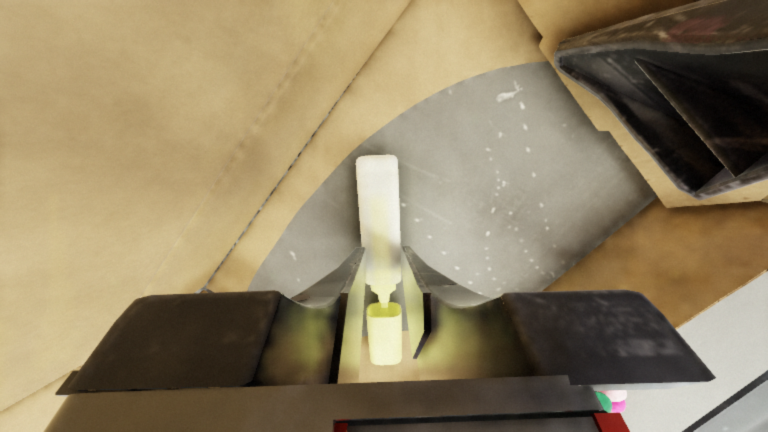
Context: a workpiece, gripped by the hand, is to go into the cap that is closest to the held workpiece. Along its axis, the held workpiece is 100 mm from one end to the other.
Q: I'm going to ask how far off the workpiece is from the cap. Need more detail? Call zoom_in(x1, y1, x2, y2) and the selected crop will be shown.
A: zoom_in(340, 240, 440, 340)
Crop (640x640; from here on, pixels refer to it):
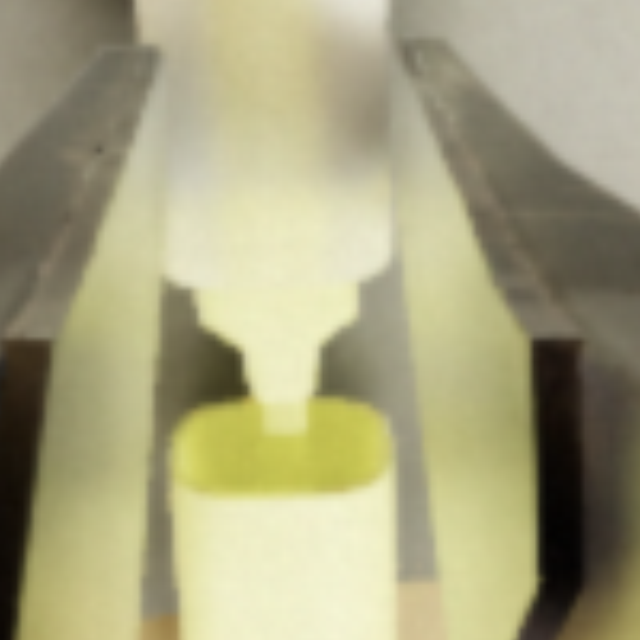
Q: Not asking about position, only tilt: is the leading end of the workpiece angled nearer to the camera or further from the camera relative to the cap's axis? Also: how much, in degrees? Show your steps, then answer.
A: Leading end at (284, 429)
30 mm back along its center line: (271, 182)
If it were straight, that would be at (273, 178)
The difference has a component of 4.2 px nearer to the camera
At about 5.14 px/mm, that's 4.2 / 5.14 = 0.8 mm
Its rear end leans asin(0.8 / 30) = 2° that way, so its leading end points further from the camera
Answer: 2° further
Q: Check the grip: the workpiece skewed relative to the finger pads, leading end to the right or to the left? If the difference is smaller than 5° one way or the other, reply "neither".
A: neither
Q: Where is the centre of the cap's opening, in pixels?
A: (280, 445)
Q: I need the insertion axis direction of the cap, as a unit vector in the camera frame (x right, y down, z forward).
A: [0.04, 0.95, 0.31]
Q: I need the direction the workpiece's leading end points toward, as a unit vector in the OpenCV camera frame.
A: [0.04, 0.94, 0.33]
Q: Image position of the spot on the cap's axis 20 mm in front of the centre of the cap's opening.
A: (273, 282)
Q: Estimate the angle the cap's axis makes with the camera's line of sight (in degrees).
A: 51
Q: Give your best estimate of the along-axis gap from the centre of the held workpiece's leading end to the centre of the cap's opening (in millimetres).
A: 2.0
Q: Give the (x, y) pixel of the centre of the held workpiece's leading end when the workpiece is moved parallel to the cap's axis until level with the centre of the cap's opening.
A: (285, 445)
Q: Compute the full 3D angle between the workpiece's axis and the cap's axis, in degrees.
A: 2
